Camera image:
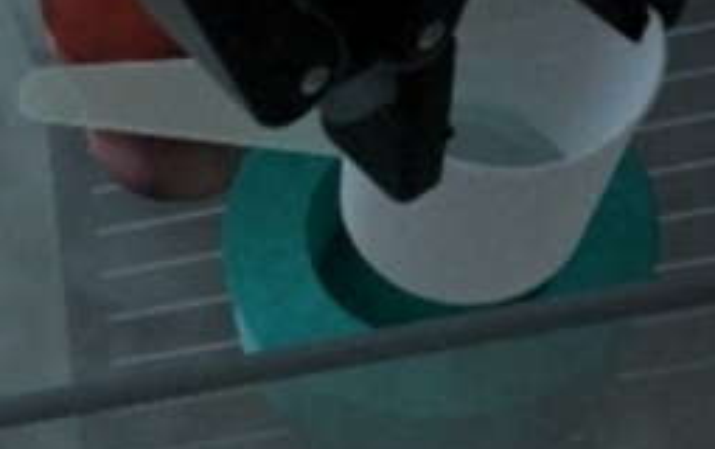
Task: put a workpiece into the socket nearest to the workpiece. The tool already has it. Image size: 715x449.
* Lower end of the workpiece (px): (461, 199)
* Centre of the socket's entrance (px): (432, 226)
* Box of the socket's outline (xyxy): [304, 118, 566, 340]
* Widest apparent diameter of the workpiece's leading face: 246 px
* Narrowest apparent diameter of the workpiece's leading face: 206 px
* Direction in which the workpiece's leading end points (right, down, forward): [0.14, 0.38, 0.92]
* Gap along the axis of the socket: 0.003 m
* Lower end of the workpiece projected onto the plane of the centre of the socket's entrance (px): (460, 208)
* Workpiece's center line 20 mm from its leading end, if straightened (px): (465, 141)
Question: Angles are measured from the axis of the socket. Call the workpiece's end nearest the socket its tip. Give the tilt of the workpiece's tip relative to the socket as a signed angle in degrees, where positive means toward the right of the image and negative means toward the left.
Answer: -6°
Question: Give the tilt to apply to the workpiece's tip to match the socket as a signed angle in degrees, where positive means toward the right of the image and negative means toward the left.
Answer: +6°
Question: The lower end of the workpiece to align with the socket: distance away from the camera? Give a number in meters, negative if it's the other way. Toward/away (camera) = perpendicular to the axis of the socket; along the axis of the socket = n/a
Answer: -0.004
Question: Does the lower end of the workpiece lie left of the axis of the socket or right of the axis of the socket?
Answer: Right
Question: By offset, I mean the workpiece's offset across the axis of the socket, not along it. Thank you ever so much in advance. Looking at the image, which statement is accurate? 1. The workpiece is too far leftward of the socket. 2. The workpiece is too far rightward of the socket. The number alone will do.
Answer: 2
